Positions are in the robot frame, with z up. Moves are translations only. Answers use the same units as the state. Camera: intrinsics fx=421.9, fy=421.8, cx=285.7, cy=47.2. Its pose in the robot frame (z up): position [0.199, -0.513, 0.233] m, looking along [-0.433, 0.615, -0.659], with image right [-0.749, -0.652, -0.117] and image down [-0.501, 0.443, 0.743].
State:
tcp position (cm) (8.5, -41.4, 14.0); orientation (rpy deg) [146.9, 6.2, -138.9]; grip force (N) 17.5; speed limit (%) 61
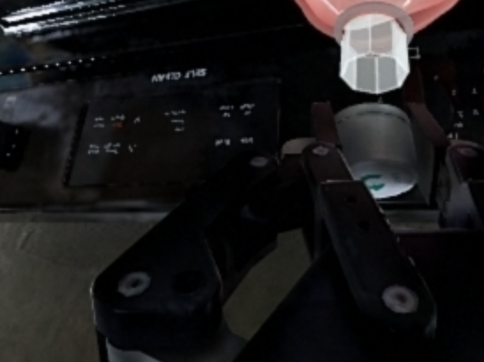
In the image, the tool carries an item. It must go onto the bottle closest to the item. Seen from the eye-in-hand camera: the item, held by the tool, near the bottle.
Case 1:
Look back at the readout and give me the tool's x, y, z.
(8.5, -41.4, 14.0)
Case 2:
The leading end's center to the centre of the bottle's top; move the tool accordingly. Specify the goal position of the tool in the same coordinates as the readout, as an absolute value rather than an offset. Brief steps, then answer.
Now at (8.5, -41.4, 14.0)
Move by (1.0, -1.1, -1.4)
x: 8.5 + 1.0 = 9.5
y: -41.4 - 1.1 = -42.5
z: 14.0 - 1.4 = 12.6
=> (9.5, -42.5, 12.6)
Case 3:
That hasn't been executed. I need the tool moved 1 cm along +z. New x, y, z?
(8.5, -41.4, 15.0)
